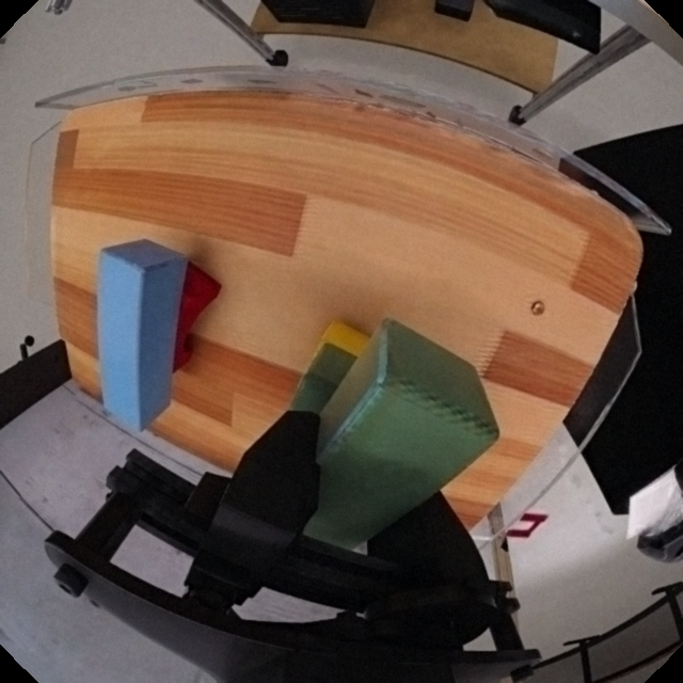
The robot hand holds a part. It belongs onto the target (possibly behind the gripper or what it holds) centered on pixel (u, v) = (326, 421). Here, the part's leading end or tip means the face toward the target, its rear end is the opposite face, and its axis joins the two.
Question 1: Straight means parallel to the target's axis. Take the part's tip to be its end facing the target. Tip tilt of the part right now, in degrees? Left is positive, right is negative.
+4°
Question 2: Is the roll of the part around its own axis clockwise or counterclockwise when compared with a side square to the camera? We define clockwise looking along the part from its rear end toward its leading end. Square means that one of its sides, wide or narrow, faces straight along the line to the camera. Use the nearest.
clockwise
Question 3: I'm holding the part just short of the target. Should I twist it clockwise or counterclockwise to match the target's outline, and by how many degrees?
Counterclockwise, 8 degrees.
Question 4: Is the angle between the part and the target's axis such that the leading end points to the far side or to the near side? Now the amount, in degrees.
near side, 3°
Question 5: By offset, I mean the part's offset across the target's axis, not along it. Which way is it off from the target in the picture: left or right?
Right
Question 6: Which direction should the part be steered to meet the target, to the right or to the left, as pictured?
It should be steered to the left.
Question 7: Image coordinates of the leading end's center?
(354, 441)
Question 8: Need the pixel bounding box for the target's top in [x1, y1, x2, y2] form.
[278, 372, 382, 462]
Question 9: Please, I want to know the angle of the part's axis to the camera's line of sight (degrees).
46°
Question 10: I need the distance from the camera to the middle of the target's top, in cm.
11.2 cm
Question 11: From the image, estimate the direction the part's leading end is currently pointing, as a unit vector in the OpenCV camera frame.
[0.13, -0.45, 0.88]
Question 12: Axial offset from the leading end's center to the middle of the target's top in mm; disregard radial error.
8 mm
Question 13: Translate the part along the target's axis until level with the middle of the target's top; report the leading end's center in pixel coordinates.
(357, 426)
